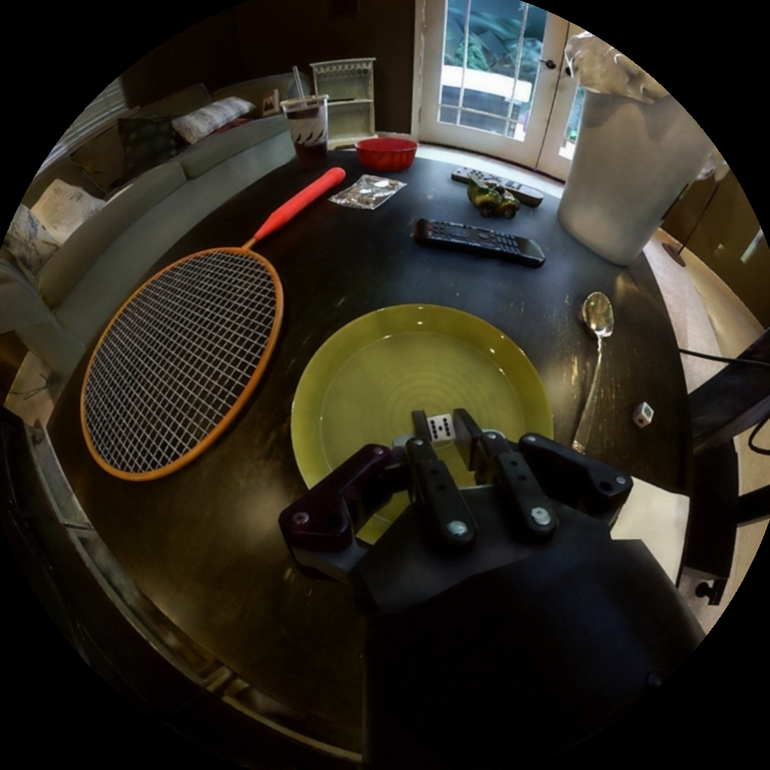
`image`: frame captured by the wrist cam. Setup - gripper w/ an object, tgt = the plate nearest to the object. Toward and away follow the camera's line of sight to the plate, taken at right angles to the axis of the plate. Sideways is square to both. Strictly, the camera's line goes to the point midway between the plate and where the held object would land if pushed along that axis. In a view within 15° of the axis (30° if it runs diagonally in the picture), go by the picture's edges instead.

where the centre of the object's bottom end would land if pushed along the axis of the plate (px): [435, 437]
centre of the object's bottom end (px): [436, 436]
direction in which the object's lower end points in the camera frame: [0.02, 0.46, 0.89]
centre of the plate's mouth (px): [429, 410]
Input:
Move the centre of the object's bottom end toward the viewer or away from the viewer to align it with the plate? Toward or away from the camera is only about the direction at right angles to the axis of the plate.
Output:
away
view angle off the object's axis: 19 degrees
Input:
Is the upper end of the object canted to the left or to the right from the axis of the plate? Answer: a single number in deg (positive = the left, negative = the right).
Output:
1
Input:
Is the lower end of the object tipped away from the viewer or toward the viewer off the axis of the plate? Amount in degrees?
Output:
0 degrees
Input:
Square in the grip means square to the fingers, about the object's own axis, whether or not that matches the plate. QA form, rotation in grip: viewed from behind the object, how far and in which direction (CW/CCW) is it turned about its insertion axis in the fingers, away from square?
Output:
8° CCW
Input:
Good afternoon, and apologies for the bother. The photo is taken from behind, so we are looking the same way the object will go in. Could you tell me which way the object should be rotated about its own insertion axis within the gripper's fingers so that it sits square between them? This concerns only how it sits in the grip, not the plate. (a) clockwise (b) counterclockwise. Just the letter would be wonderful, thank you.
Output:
a
